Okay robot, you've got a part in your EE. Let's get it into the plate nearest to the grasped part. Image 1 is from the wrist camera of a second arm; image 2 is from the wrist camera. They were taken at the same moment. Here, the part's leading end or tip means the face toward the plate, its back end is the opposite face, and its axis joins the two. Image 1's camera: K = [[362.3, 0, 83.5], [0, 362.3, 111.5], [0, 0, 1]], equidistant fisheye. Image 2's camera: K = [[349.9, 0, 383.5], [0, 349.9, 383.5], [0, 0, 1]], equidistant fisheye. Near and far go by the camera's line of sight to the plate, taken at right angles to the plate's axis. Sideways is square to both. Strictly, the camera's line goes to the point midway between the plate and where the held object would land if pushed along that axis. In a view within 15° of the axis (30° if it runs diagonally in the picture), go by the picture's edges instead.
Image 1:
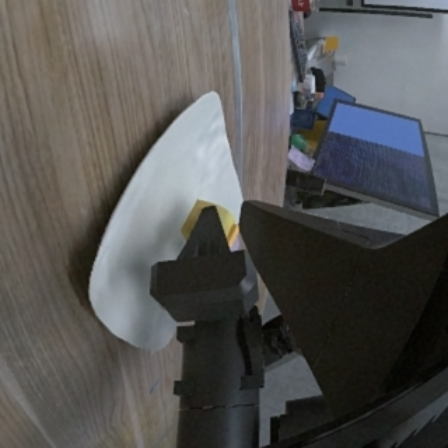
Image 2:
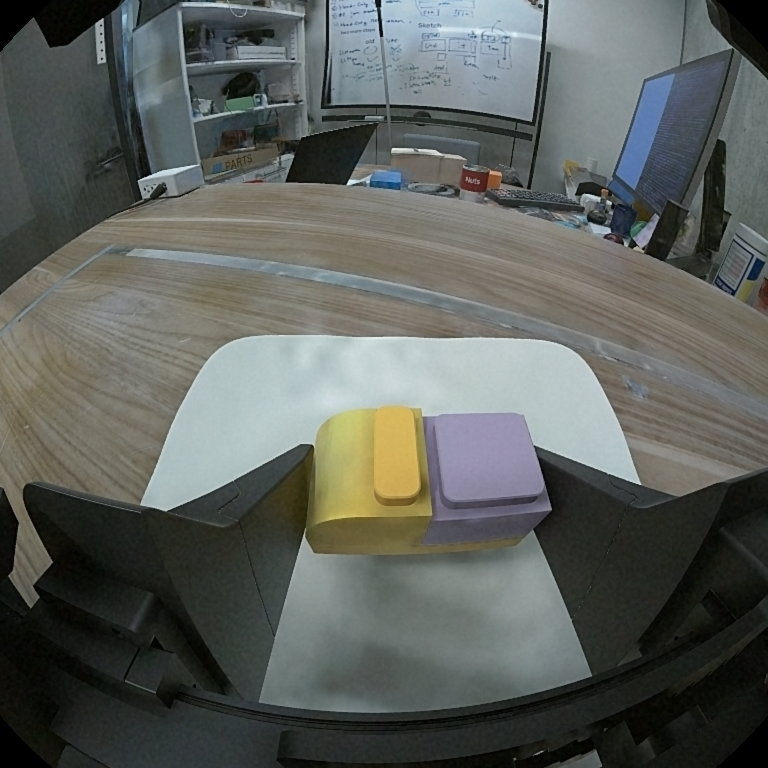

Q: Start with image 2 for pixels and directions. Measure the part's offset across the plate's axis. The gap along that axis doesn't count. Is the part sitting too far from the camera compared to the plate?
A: Yes

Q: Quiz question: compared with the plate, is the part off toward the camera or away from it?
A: Away from it

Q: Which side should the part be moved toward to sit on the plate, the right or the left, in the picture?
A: left

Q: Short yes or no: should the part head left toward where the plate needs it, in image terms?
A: Yes

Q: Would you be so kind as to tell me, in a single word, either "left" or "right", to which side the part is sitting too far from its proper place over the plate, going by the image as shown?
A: right
